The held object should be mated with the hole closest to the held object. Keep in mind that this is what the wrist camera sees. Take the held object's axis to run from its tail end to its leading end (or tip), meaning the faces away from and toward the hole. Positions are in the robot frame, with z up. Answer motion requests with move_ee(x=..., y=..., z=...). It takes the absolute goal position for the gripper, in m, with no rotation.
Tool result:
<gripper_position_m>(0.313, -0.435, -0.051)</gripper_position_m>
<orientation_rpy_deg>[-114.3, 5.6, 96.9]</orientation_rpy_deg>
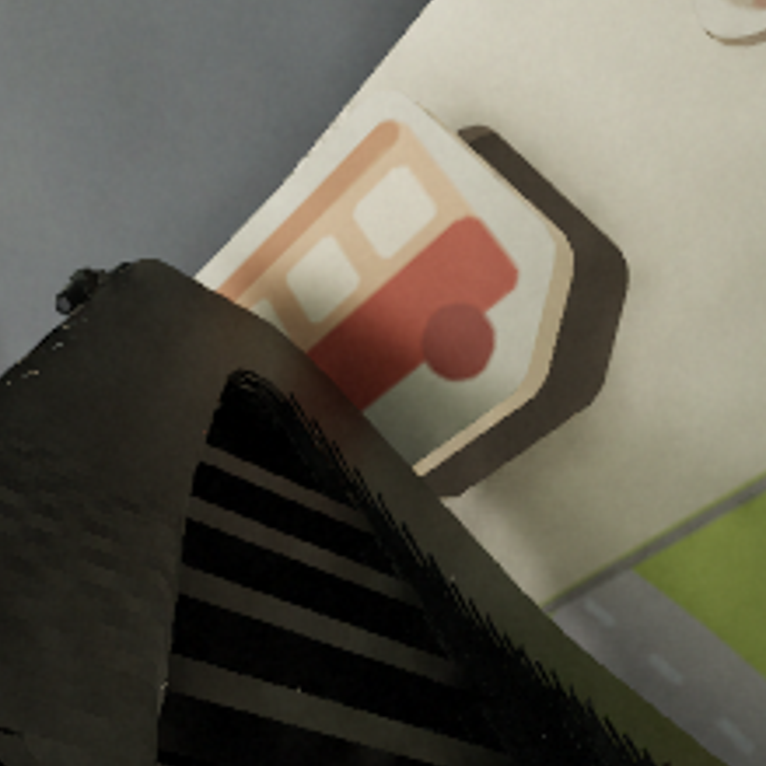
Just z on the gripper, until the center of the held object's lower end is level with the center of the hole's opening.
move_ee(x=0.313, y=-0.435, z=-0.062)

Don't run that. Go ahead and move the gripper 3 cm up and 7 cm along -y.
move_ee(x=0.313, y=-0.505, z=-0.021)
